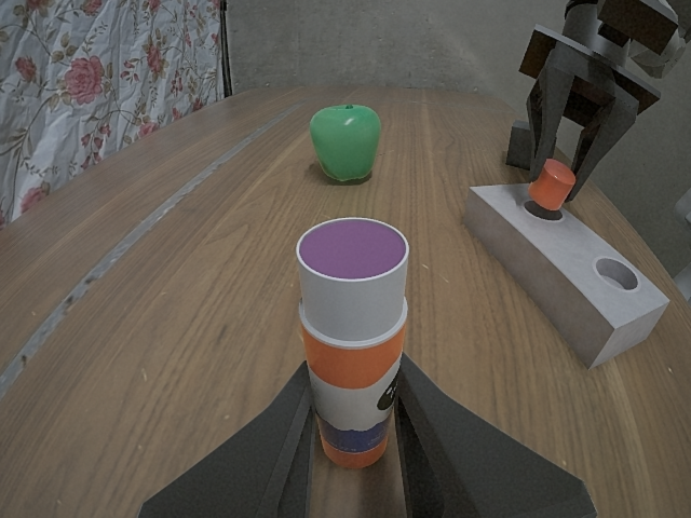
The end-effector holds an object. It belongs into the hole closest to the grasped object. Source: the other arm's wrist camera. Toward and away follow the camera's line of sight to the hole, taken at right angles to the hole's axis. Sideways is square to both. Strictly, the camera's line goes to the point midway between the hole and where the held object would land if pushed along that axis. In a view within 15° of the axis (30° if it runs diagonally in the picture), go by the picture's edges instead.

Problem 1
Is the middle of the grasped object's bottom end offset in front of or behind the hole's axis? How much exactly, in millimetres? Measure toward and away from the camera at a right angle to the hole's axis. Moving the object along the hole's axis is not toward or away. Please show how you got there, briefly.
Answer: Leading end at (544, 197), hole at (543, 210)
Gap along the axis ≈ 10.0 mm
Pushed straight in, it lands at (541, 209)
Its miss has a component of 0.0 px away from the viewer
Scale that way ≈ 0.54 px/mm
Offset = 0.0 / 0.54 = 0.0 mm
=> 0.0 mm
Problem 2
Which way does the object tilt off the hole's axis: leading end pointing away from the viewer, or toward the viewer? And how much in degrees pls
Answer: 9° away
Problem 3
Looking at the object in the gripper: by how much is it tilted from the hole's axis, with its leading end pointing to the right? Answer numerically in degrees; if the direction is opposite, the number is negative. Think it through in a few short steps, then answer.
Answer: Leading end at (544, 197)
20 mm back along its center line: (556, 176)
If it were straight, that would be at (550, 171)
The difference has a component of 7.1 px to the right
At about 1.4 px/mm, that's 7.1 / 1.4 = 5.1 mm
Its top leans asin(5.1 / 20) = 15° that way, so its leading end points to the left
=> -15
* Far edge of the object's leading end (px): (547, 188)
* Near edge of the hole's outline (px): (541, 218)
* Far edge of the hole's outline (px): (545, 202)
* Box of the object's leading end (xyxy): [528, 184, 560, 210]
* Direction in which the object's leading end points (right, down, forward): [-0.10, 0.61, 0.78]
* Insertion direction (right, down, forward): [0.02, 0.81, 0.59]
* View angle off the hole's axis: 67°
